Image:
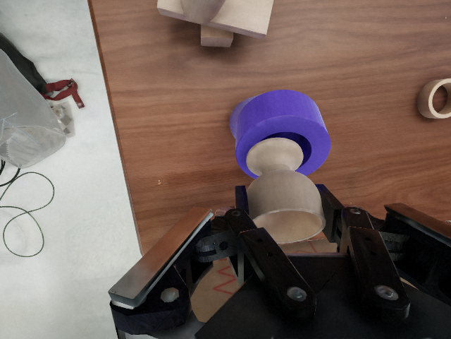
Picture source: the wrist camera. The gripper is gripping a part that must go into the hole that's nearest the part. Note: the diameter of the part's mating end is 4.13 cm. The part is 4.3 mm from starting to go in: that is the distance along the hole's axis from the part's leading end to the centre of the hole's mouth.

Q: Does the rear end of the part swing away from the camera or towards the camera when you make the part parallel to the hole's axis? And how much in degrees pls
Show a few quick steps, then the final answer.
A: Leading end at (273, 156)
50 mm back along its center line: (283, 217)
If it were straight, that would be at (281, 215)
The difference has a component of 2.3 px away from the camera
At about 0.86 px/mm, that's 2.3 / 0.86 = 2.7 mm
Its rear end leans asin(2.7 / 50) = 3° that way, so its leading end points towards the camera
Final answer: Towards, 3°
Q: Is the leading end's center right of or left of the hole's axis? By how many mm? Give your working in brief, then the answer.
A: Leading end at (273, 156), hole at (281, 154)
Gap along the axis ≈ 4.3 mm
Pushed straight in, it lands at (273, 152)
Its miss has a component of 8.3 px left
Scale that way ≈ 1.35 px/mm
Offset = 8.3 / 1.35 = 6.1 mm
Final answer: Left, 6.1 mm
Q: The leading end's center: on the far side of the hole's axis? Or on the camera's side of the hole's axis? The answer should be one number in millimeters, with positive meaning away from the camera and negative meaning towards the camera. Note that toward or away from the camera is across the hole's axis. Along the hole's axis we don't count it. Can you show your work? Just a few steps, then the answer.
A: Leading end at (273, 156), hole at (281, 154)
Gap along the axis ≈ 4.3 mm
Pushed straight in, it lands at (273, 152)
Its miss has a component of 2.8 px towards the camera
Scale that way ≈ 0.93 px/mm
Offset = 2.8 / 0.93 = 3.0 mm
Final answer: -3.0
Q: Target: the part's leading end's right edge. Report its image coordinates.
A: (302, 152)
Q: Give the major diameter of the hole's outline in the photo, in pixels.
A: 59 px
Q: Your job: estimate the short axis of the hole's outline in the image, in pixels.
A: 41 px
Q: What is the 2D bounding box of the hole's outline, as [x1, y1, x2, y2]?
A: [253, 131, 311, 173]
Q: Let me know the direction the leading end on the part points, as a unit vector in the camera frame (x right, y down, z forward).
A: [0.01, -0.77, 0.63]
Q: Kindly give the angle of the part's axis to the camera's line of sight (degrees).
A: 49°
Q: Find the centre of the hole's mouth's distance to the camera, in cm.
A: 19.1 cm
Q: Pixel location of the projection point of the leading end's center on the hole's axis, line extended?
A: (282, 158)
